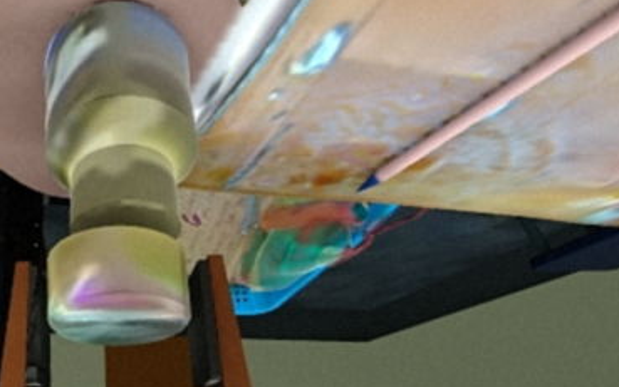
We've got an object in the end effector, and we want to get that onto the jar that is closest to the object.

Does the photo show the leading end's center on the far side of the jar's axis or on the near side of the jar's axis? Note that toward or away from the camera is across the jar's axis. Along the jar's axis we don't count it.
far side

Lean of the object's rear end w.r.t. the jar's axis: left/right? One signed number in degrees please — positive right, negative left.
0

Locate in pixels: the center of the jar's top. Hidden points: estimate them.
x=125, y=232

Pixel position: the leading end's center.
x=116, y=264

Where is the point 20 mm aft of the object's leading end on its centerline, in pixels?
x=118, y=319

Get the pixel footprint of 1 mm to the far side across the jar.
1.5

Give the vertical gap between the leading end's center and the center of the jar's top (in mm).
10.5 mm

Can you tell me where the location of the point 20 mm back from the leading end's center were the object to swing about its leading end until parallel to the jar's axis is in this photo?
x=118, y=319
